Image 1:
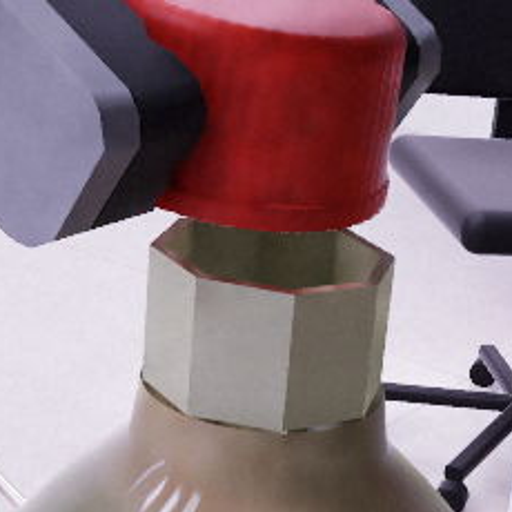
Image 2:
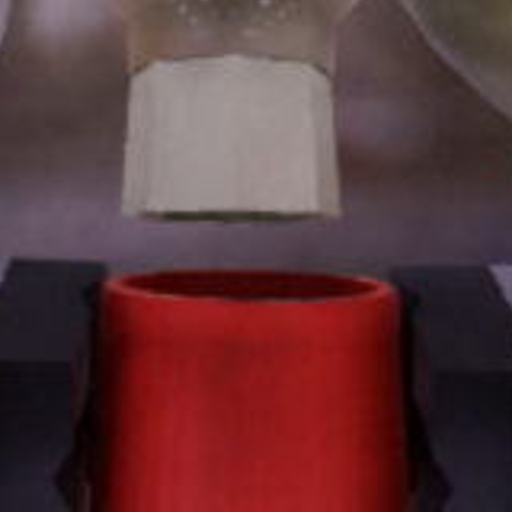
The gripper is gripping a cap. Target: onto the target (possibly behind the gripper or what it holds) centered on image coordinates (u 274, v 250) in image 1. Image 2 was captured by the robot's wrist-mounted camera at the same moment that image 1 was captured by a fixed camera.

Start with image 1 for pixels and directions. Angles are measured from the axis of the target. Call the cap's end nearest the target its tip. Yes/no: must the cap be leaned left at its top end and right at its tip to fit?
yes
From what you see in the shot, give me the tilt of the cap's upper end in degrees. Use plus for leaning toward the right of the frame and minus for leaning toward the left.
4°
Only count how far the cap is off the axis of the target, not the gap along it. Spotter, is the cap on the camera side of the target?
No
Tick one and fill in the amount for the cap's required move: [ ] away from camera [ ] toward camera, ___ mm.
Toward camera, 5 mm
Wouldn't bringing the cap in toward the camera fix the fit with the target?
Yes
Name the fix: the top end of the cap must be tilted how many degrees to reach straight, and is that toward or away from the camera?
3 degrees away from the camera
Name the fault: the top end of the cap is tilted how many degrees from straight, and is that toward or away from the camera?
3 degrees toward the camera
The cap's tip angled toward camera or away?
away
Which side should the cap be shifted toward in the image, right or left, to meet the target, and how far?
Right, 4 mm
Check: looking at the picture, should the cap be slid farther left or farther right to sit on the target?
Farther right
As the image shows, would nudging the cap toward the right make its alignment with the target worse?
No
